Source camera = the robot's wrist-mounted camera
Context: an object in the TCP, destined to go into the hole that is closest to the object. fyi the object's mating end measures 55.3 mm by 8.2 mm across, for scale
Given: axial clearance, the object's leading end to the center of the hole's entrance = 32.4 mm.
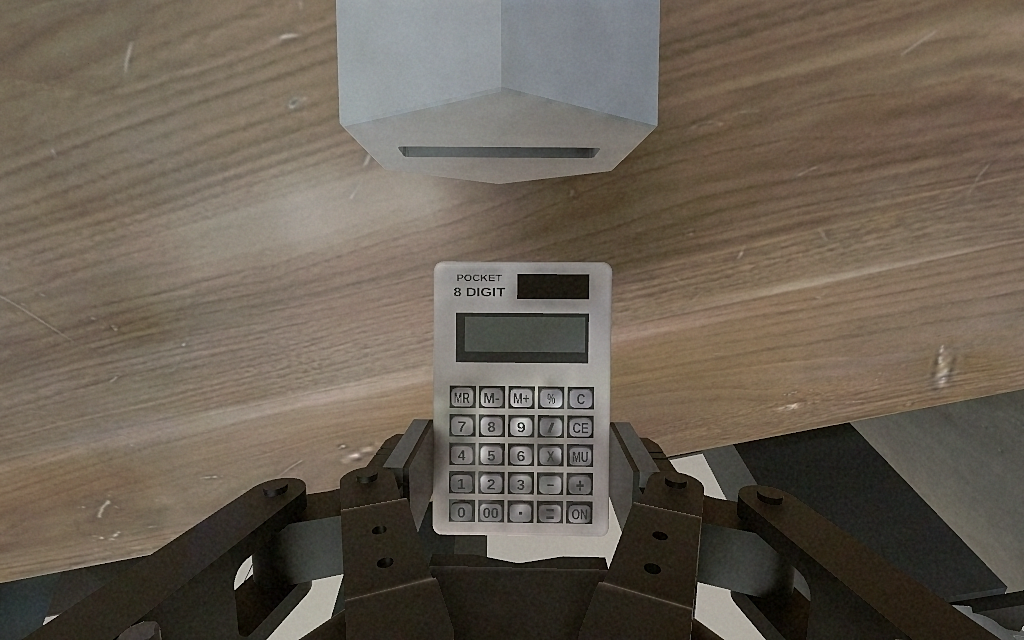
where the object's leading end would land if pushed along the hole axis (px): (522, 157)
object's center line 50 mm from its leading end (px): (521, 420)
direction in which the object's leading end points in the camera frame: [0.01, -1.00, -0.01]
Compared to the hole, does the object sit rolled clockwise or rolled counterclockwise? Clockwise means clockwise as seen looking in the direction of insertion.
counterclockwise
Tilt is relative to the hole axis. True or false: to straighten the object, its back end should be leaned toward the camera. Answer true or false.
false
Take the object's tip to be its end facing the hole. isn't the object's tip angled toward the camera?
no
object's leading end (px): (522, 262)
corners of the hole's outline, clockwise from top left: (396, 146), (601, 147), (593, 158), (404, 157)
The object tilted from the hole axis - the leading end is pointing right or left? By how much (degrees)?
right, 1°
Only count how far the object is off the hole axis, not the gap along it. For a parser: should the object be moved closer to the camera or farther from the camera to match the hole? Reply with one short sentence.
It should be moved closer to the camera.
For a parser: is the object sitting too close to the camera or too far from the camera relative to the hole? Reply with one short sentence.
It is too far from the camera.
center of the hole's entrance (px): (499, 152)
